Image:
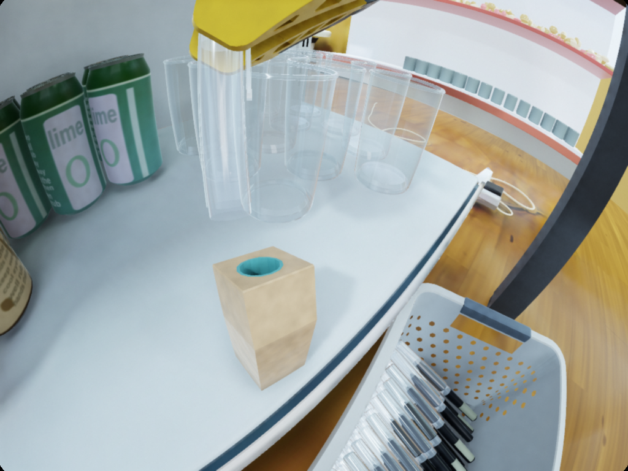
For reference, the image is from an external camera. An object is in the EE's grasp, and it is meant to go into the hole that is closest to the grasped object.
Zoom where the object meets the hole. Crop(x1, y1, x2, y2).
crop(20, 40, 360, 380)
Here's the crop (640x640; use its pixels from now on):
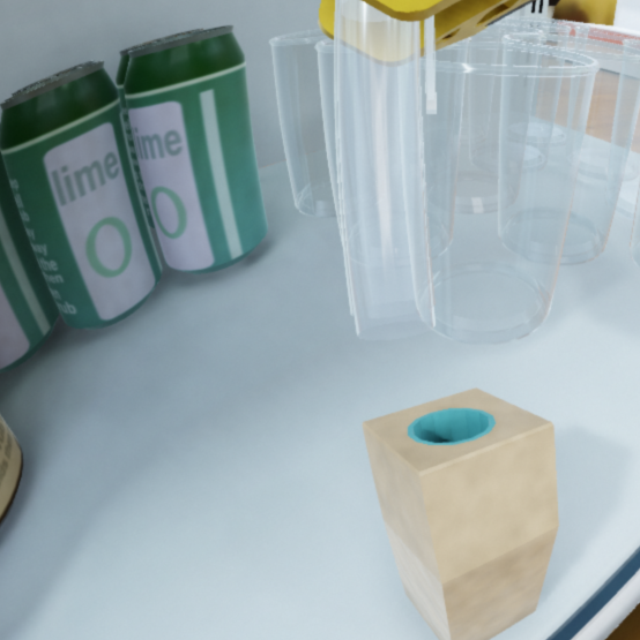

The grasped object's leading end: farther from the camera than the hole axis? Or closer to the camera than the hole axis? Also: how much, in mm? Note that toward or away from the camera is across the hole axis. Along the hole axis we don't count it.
Closer, 6.7 mm

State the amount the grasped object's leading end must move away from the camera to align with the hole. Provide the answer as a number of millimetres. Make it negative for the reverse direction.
+6.7

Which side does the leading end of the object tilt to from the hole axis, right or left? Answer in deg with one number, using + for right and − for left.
0

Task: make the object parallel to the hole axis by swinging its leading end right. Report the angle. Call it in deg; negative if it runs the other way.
0

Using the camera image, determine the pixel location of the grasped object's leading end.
(396, 330)

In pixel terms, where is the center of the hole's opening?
(451, 425)

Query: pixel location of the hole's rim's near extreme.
(455, 442)

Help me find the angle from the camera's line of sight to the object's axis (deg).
78°

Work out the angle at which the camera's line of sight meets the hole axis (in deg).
66°

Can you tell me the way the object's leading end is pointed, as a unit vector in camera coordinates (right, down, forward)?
[0.04, 0.95, 0.31]

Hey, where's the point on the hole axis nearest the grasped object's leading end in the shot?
(438, 315)

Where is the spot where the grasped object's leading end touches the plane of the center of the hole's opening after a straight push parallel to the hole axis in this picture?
(414, 448)
